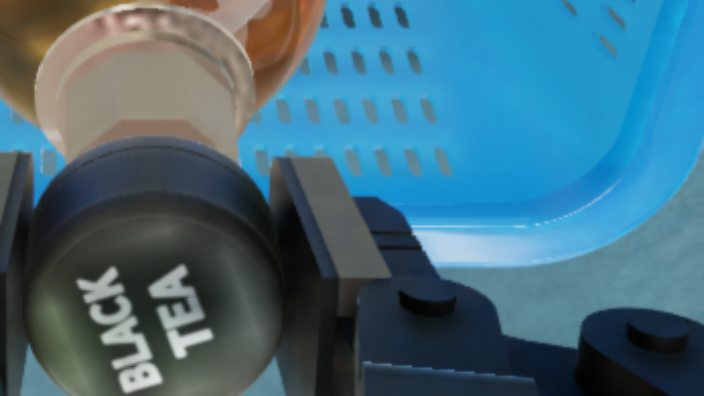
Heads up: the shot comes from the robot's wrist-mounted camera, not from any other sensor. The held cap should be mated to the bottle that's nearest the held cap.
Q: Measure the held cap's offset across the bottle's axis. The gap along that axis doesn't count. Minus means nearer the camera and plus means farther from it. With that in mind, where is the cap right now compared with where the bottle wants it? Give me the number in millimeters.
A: -5.5 mm

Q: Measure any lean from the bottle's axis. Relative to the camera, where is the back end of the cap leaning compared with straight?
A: Toward the camera

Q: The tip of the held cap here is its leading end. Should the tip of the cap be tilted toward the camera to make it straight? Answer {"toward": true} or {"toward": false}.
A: {"toward": true}

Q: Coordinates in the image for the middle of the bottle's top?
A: [150, 178]

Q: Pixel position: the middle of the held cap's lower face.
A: [151, 247]

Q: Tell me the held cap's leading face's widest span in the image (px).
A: 248 px

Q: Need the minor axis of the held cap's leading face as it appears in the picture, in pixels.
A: 218 px

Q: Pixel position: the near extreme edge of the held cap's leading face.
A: [144, 133]

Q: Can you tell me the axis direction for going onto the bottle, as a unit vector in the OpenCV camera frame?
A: [-0.01, -0.61, 0.79]

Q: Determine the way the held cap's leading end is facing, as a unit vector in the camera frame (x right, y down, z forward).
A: [0.02, -0.38, 0.93]

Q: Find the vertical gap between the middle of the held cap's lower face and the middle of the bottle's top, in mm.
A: 18.8 mm

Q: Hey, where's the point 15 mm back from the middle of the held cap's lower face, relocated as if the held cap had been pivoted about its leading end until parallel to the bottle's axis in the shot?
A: [158, 341]

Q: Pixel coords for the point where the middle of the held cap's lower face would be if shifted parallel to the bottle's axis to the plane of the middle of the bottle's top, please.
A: [145, 147]
